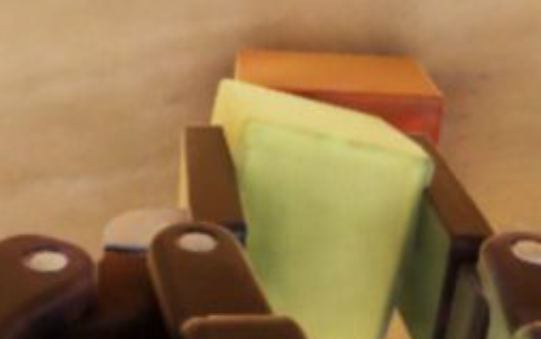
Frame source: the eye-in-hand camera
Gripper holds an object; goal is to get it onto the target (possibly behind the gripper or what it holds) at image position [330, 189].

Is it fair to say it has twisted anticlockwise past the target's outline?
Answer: No
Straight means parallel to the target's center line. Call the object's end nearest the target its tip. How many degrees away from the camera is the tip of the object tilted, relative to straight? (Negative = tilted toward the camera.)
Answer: 5°
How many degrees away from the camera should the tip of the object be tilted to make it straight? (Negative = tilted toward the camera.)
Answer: -5°
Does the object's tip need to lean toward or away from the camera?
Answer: It needs to lean toward the camera.
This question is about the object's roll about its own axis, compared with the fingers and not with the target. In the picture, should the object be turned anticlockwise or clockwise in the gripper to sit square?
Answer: anticlockwise
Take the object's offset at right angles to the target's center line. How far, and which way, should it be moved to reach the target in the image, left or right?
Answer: 8.4 mm right
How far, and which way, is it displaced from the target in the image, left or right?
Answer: 8.4 mm left
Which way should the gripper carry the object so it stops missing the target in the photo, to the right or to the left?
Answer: It should carry it to the right.
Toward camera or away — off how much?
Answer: 5.1 mm toward the camera.
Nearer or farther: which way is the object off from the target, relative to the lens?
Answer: Nearer
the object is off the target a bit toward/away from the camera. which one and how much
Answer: toward, 5.1 mm
